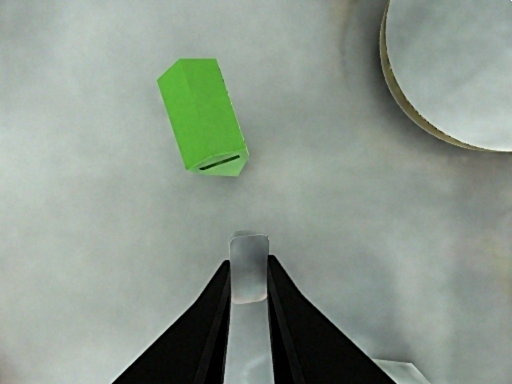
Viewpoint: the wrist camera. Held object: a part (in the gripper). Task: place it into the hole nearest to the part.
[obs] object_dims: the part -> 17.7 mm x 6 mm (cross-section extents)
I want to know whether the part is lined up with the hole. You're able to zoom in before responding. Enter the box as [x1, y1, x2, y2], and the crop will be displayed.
[110, 104, 390, 384]
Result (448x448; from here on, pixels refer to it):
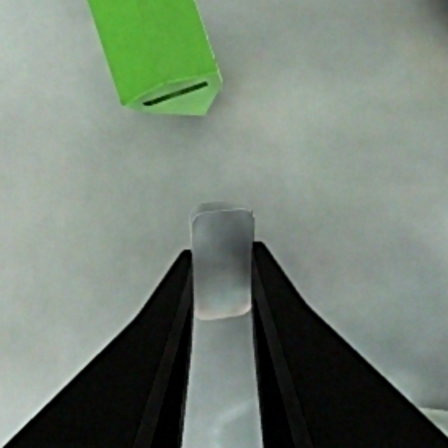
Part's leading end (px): [221, 205]
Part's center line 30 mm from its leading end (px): [222, 295]
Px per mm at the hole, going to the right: 3.6
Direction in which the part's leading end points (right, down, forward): [0.01, -0.95, -0.32]
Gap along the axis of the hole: 33.0 mm
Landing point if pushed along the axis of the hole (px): [183, 91]
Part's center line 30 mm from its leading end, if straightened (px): [257, 311]
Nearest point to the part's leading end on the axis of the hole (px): [214, 207]

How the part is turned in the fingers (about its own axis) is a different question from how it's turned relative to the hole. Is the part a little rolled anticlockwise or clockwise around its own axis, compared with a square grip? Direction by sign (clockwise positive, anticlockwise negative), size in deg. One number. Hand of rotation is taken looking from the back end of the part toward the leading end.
9.8

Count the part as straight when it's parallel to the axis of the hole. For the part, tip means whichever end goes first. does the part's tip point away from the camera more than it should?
no

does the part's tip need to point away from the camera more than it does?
yes

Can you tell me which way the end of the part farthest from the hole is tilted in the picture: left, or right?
Left

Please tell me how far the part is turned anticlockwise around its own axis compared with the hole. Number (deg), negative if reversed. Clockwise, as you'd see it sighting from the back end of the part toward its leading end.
-10.4

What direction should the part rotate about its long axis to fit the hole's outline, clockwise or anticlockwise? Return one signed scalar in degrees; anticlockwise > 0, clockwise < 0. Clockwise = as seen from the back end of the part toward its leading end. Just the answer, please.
10.4
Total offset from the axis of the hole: 2.3 mm
